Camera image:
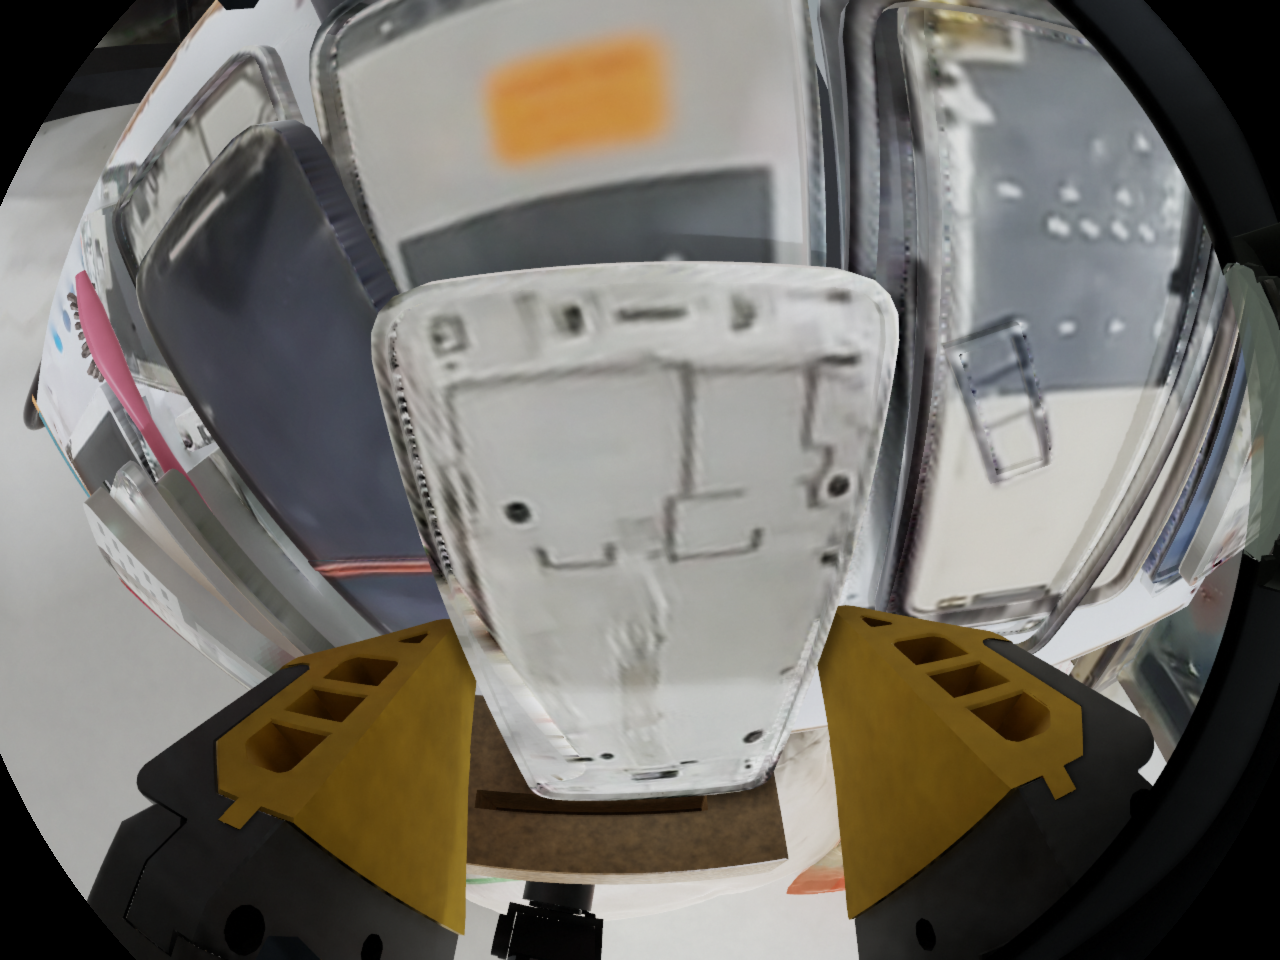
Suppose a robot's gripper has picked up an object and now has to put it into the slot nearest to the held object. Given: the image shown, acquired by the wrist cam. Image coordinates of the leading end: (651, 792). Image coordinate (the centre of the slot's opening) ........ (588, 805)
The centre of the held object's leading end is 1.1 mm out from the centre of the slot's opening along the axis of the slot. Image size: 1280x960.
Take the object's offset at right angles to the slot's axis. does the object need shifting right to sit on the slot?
no
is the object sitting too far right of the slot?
yes
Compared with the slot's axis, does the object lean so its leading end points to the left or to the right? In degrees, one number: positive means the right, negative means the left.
-2.4
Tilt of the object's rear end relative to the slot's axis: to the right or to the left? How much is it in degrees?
right, 2.4°
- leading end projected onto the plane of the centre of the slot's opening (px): (651, 793)
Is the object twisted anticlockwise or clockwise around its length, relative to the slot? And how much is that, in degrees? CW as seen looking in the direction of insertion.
anticlockwise, 0.7°
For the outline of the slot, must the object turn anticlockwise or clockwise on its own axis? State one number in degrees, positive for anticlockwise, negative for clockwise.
-0.7
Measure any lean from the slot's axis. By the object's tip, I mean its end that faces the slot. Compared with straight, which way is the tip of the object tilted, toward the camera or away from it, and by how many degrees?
Toward the camera, 5.1°
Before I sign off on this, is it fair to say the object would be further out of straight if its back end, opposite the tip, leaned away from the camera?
Yes
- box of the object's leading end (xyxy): [548, 776, 754, 799]
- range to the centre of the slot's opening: 16.1 cm
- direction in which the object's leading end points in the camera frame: [0.03, 0.86, 0.51]
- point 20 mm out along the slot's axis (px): (578, 787)
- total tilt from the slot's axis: 5.6°
